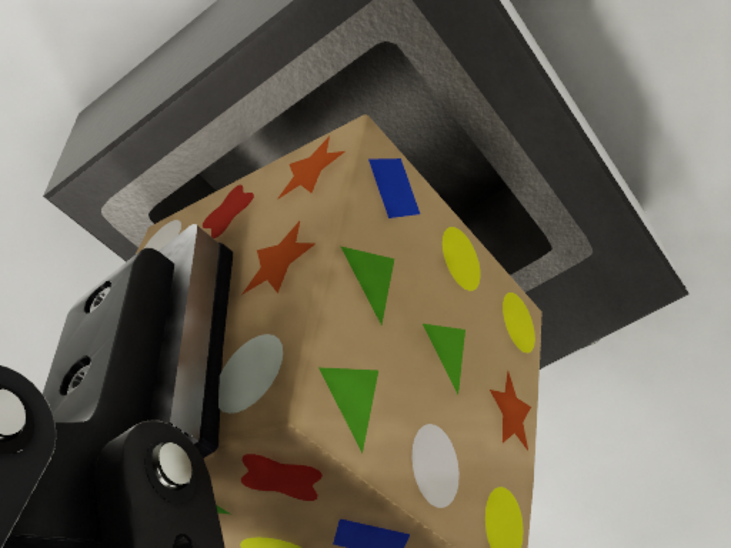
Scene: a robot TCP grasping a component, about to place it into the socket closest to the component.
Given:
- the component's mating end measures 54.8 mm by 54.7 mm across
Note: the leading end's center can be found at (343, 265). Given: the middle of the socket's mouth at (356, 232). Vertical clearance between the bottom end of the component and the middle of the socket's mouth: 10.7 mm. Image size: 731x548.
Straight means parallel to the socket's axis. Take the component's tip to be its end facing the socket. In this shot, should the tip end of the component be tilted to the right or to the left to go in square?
It should be tilted to the left.
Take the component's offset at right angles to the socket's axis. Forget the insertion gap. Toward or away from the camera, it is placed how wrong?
Too much toward the camera
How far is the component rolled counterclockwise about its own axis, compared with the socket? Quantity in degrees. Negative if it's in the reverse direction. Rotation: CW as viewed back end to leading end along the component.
+1
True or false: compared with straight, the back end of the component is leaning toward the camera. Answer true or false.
false
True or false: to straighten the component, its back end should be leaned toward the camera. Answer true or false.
true
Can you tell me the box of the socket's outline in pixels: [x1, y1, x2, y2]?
[140, 33, 556, 375]
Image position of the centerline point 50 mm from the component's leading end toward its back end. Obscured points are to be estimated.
(283, 519)
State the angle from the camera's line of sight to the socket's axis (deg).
37°
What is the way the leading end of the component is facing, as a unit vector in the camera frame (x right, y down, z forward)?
[0.16, -0.76, 0.63]
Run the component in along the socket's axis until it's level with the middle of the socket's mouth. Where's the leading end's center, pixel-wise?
(341, 230)
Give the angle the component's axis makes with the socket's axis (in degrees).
16°
